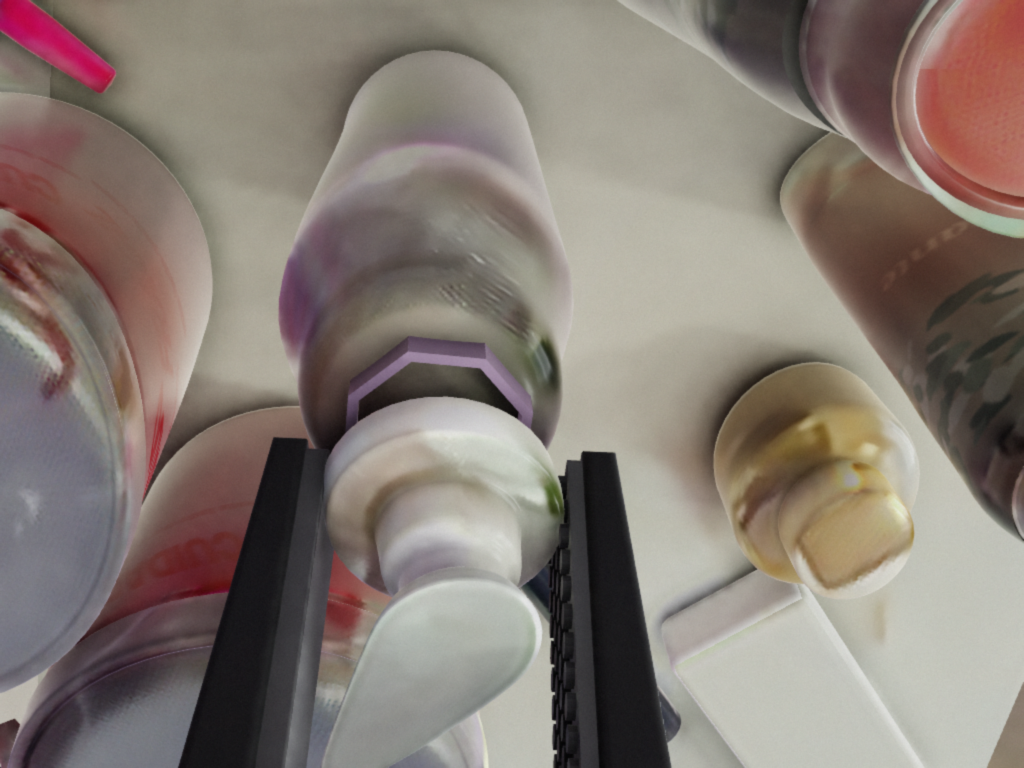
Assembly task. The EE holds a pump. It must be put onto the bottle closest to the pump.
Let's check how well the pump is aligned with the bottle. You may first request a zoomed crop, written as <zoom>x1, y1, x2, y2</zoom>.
<zoom>200, 300, 660, 760</zoom>
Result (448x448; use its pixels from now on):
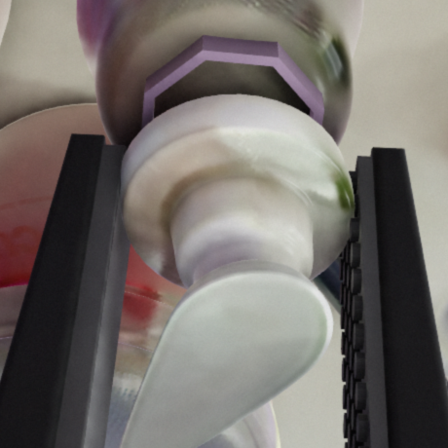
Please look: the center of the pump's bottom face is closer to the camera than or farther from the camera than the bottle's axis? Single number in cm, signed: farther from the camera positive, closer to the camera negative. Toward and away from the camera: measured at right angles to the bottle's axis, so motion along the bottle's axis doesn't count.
0.54
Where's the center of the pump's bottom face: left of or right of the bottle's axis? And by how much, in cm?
right, 0.03 cm
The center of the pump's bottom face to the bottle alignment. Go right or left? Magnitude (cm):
left, 0.03 cm
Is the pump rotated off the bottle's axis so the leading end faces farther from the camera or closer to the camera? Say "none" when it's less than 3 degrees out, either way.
closer
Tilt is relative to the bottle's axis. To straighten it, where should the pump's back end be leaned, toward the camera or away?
It should be leaned toward the camera.
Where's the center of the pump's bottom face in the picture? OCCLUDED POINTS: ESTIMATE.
(233, 181)
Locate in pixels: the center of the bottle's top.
(230, 134)
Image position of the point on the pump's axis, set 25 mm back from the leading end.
(236, 320)
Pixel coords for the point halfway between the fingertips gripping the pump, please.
(236, 200)
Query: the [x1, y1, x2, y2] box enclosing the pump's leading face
[119, 91, 346, 260]
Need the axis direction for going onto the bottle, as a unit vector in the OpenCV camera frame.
[-0.06, -0.43, 0.90]
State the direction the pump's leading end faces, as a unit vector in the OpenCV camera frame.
[-0.06, -0.60, 0.80]
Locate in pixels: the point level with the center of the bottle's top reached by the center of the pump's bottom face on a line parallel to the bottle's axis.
(233, 168)
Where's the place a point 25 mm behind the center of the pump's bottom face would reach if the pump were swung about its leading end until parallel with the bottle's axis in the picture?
(236, 289)
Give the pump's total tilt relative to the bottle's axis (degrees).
11 degrees
